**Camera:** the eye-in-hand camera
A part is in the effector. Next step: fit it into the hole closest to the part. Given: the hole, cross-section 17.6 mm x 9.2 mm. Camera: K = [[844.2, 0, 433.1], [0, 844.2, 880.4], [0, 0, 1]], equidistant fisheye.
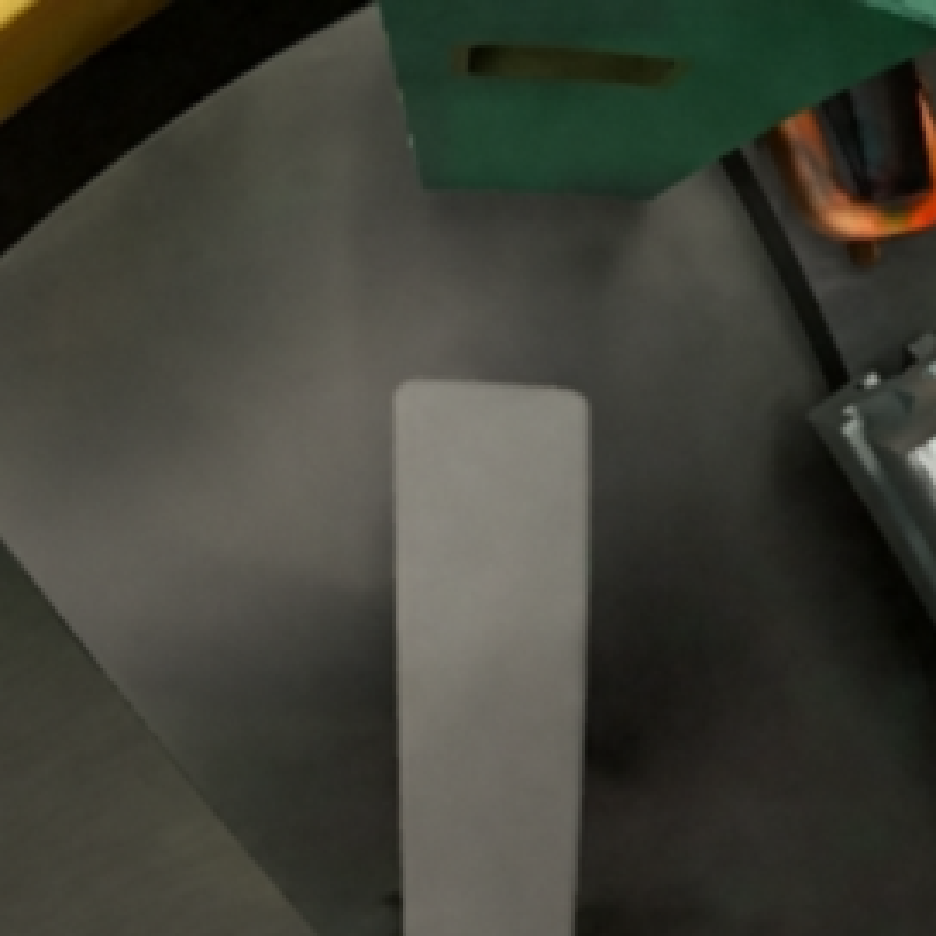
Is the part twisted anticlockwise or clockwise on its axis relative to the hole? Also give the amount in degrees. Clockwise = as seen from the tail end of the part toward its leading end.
2.3 deg anticlockwise

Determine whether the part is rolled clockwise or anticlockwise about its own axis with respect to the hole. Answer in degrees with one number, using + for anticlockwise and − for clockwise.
2.3

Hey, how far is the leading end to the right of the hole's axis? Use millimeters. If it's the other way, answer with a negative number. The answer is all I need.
-6.8

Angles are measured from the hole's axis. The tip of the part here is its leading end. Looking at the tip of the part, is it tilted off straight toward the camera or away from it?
Away

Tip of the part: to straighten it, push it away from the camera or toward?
Toward

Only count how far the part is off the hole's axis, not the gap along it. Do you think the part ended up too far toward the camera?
Yes
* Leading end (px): (489, 383)
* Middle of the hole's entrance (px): (568, 64)
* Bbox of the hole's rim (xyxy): [467, 45, 678, 86]
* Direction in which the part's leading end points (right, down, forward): [0.00, -0.93, -0.37]

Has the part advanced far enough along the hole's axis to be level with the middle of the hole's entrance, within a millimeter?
No
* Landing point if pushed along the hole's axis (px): (487, 38)
